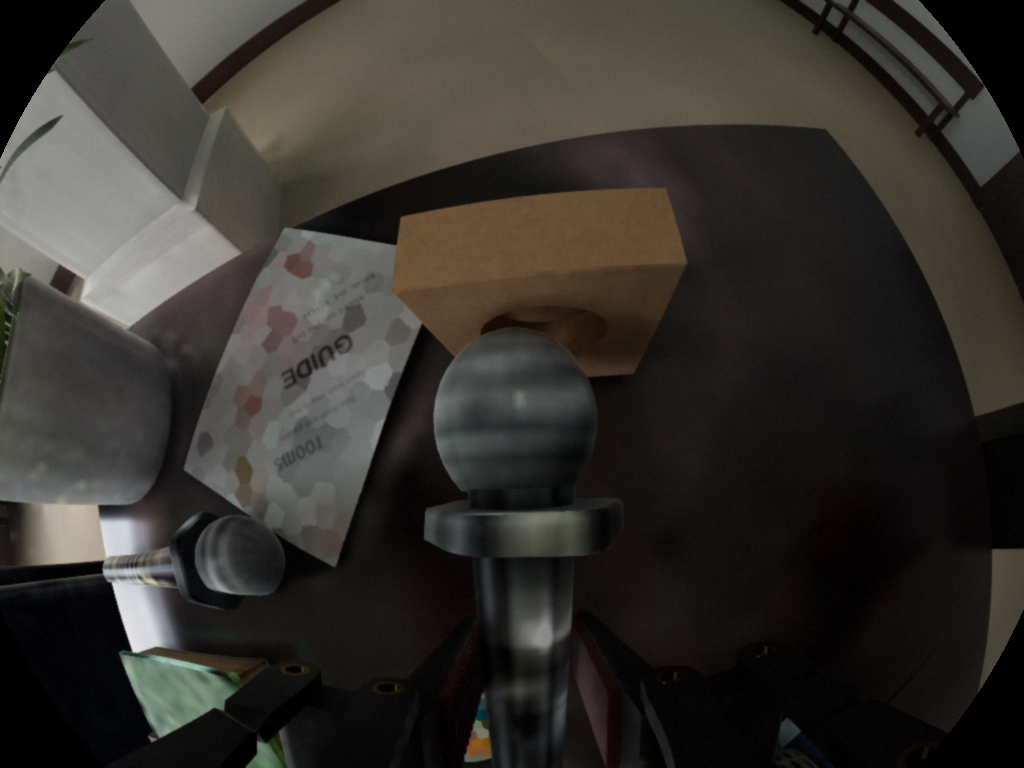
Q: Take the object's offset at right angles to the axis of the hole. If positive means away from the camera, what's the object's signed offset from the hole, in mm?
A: -15 mm

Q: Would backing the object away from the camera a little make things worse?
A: No

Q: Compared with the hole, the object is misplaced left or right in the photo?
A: Left

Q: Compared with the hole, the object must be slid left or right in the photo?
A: Right
